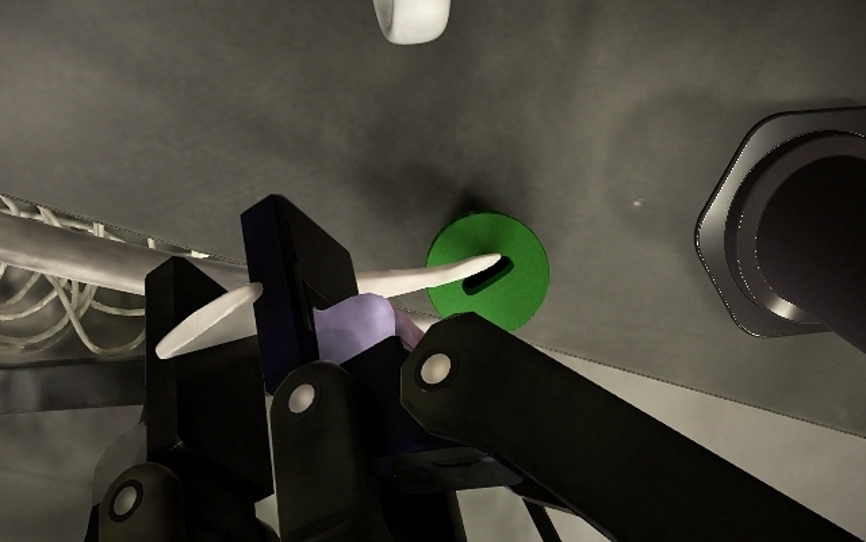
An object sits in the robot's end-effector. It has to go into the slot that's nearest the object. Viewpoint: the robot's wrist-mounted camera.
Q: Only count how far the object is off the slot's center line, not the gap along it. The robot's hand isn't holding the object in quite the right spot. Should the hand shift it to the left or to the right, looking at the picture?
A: It should shift it to the left.
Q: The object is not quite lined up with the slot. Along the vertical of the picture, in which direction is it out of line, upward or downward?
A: Upward
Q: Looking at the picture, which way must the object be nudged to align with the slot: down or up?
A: Down
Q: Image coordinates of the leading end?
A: (491, 262)
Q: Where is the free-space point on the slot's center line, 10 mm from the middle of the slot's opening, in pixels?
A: (487, 276)
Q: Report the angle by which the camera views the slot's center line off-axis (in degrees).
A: 3.2 degrees
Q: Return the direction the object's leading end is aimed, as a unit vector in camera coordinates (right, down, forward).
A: [0.25, -0.05, 0.97]
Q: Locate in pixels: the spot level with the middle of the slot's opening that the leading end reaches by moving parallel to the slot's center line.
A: (491, 262)
